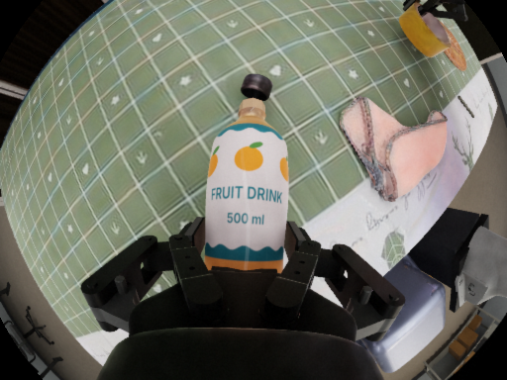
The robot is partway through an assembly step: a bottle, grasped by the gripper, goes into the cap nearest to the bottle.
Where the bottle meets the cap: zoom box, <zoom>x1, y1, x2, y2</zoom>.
<zoom>190, 60, 300, 170</zoom>
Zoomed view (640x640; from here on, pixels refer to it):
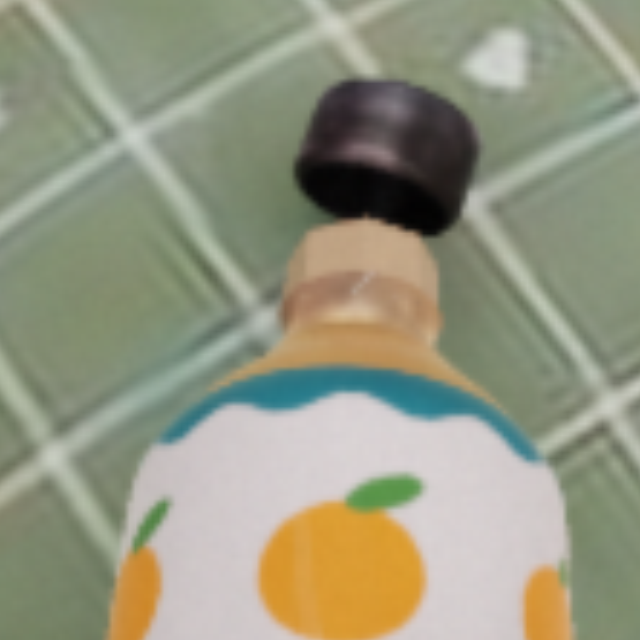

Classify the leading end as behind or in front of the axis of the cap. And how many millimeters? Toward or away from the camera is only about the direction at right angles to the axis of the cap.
Can't tell exactly from this view: somewhere between 5.0 mm in front and 6.0 mm behind. I'd look again from closer, or from another side.

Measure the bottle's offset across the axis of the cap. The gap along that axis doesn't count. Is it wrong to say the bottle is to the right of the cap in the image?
No

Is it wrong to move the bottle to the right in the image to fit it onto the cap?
Yes

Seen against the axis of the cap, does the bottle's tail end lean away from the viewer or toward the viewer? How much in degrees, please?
Toward, 20°

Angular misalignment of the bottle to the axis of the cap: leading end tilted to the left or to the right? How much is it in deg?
Left, 11°

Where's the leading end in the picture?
(362, 266)

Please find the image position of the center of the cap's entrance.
(374, 201)

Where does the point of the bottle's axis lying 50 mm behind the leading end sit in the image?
(346, 533)

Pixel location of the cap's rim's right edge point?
(447, 225)

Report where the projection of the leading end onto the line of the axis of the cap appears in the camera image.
(351, 268)

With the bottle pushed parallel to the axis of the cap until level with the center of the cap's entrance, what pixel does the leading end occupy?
(385, 198)

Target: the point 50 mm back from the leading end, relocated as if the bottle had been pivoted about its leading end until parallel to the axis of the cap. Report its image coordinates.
(272, 549)

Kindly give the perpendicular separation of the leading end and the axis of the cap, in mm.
3.2 mm

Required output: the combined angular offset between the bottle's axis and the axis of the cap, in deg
23°
